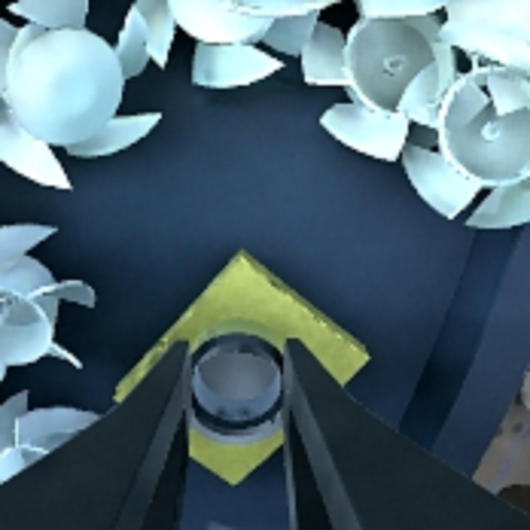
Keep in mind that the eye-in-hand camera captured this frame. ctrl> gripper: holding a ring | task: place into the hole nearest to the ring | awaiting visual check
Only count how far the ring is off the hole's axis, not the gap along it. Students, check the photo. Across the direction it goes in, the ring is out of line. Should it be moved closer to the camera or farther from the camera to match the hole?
Farther
